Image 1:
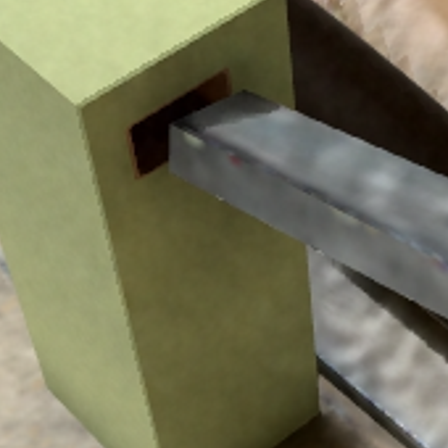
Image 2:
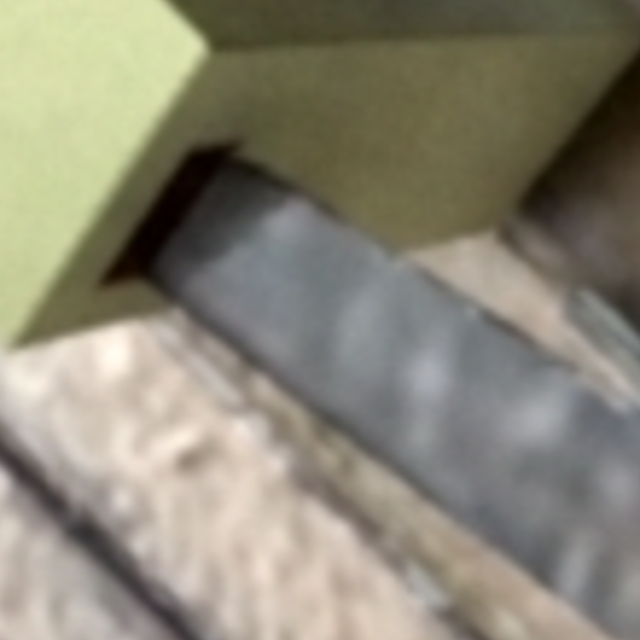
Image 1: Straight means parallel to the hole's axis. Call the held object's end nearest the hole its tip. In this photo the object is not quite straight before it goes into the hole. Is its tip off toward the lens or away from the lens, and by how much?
Toward the lens, 4°

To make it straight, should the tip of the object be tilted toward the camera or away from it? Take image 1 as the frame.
The tip should be tilted 4° away from the camera.

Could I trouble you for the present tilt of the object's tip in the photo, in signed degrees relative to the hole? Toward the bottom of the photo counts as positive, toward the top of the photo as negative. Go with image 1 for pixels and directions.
+11°

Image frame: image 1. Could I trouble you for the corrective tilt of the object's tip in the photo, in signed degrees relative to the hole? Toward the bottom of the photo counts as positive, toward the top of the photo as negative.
-11°

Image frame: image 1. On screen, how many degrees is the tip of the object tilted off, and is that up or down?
11°, down

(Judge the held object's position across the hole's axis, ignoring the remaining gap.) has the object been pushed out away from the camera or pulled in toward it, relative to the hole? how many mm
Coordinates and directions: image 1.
pushed out away from the camera, 1.0 mm

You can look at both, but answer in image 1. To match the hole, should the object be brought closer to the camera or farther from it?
Closer

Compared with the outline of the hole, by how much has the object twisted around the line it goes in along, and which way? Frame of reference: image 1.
Clockwise, 14°.

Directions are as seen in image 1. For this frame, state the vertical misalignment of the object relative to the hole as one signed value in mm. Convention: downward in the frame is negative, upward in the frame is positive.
+1.3 mm

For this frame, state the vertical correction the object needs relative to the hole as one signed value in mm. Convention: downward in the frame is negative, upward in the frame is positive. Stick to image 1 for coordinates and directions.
-1.3 mm

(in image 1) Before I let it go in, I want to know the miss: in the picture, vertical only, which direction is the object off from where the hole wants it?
Up
